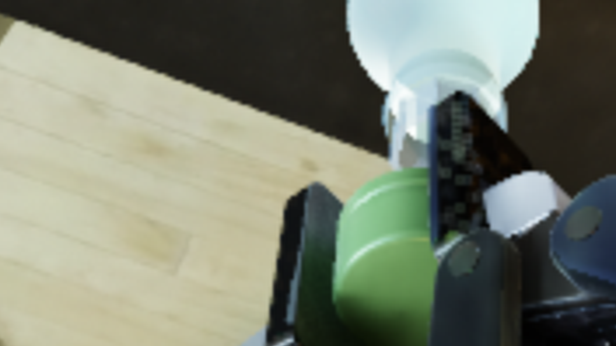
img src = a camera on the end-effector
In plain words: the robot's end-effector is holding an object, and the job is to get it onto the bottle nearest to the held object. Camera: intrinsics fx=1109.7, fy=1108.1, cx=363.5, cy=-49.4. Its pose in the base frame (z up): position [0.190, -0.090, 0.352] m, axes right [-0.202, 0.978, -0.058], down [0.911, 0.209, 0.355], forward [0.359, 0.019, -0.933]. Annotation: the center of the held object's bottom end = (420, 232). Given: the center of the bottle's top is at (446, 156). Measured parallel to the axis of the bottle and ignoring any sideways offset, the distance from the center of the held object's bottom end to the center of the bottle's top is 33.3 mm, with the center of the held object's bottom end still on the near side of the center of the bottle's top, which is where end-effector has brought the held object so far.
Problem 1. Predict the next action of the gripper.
Swing the object's rear end 6 degrees nearer to the camera, pivoting on its leading end. Move the object 0.0047 m to the right and 0.0054 m further from the camera. Then slide it straight on.
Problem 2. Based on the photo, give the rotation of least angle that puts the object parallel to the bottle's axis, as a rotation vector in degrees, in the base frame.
[2, -6, 0]
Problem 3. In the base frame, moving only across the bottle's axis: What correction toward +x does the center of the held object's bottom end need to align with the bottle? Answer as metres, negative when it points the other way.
0.0042
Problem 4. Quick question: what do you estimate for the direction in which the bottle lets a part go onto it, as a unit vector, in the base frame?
[0.00, 0.00, -1.00]
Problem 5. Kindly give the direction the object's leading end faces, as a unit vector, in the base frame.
[-0.10, -0.03, -0.99]
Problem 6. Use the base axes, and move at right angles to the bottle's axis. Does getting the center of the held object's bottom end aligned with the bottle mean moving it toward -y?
No
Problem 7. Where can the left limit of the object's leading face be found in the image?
(338, 232)
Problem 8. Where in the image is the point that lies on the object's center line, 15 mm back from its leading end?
(420, 297)
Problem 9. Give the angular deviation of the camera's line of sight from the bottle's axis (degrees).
31 degrees
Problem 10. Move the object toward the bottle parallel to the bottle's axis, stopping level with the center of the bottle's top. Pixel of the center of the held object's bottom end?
(422, 132)
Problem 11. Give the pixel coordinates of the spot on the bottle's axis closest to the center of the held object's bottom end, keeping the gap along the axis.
(448, 260)
